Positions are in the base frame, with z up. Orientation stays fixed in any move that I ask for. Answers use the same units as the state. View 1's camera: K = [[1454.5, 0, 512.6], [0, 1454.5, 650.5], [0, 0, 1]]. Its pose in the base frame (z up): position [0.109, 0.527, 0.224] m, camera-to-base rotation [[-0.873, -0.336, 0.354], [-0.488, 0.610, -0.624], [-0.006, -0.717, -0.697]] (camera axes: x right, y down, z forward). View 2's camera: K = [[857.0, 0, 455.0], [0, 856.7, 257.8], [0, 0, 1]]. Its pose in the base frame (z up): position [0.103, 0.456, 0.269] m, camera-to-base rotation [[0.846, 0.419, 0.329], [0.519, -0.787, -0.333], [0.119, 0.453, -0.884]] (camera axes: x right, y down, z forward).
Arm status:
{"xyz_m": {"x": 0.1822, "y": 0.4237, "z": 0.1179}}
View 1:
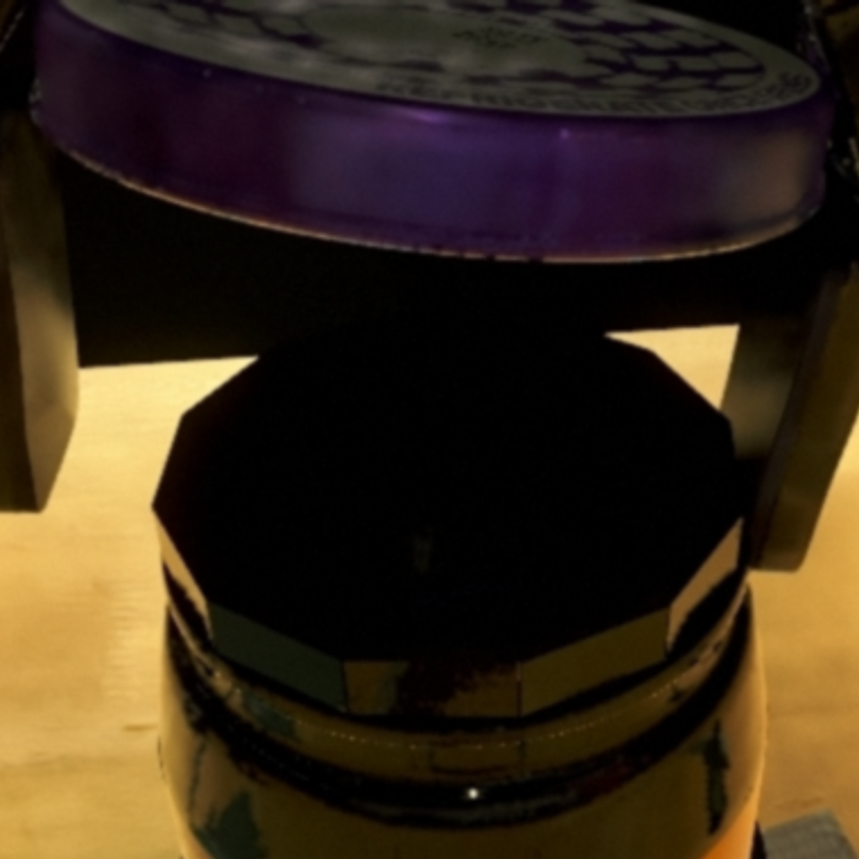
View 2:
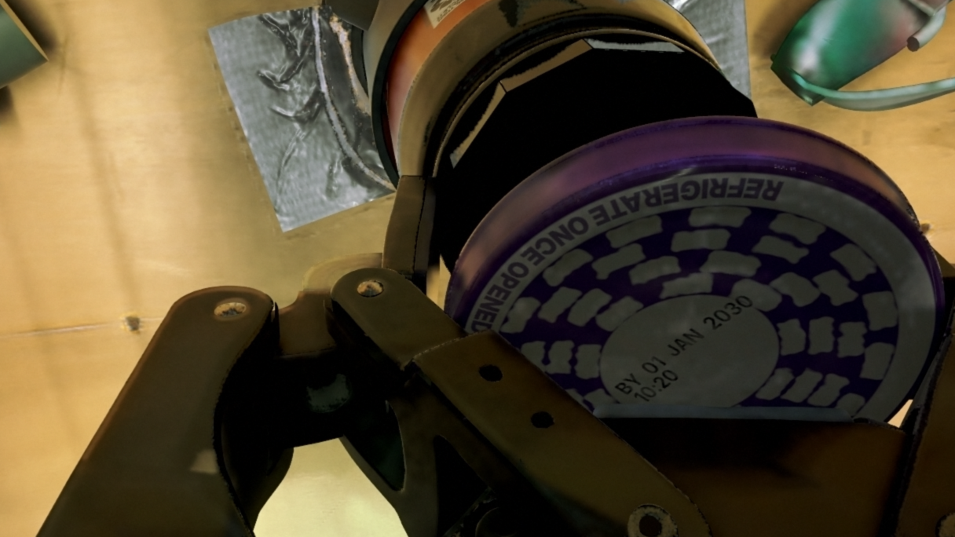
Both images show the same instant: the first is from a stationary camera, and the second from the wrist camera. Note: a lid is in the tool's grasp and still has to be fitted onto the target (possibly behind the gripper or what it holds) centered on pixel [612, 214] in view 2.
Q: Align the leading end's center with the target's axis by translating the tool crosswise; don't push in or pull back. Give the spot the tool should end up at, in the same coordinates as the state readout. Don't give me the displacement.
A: {"x": 0.1815, "y": 0.4251, "z": 0.1179}
